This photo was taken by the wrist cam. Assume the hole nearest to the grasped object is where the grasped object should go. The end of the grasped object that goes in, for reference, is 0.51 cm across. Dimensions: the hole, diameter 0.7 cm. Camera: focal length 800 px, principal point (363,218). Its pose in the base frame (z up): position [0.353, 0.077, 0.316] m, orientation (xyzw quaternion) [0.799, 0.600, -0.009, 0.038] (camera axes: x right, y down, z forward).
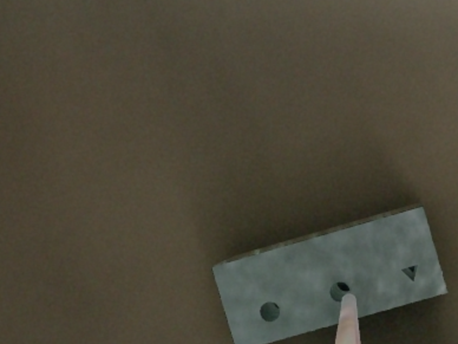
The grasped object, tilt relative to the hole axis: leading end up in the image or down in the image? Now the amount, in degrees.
1° down
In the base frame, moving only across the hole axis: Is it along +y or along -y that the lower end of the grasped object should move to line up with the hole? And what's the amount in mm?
3.2 mm -y
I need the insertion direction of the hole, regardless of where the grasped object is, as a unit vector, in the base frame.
[0.00, 0.00, -1.00]
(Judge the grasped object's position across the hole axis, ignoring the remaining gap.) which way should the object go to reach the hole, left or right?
left
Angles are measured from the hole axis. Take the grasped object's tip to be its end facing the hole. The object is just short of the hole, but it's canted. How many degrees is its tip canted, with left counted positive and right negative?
+4°
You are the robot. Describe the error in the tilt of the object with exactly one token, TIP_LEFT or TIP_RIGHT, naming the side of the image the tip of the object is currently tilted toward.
TIP_LEFT
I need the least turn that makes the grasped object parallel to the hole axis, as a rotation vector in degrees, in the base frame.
[4, 0, 0]
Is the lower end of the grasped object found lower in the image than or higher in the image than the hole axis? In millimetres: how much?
1.6 mm lower
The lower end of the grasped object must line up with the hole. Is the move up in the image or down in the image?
up
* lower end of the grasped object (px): (349,299)
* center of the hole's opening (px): (339,292)
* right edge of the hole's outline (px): (349,292)
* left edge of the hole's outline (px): (329,291)
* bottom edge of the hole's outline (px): (339,302)
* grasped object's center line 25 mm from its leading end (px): (348,311)
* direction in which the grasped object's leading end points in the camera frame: [-0.02, -0.04, 1.00]
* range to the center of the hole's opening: 27.9 cm
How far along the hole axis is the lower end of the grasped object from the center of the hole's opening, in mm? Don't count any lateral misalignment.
Can't tell exactly from nearly end-on: probably 0 to 25 mm. A side view would settle it.
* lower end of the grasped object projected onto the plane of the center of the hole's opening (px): (350,296)
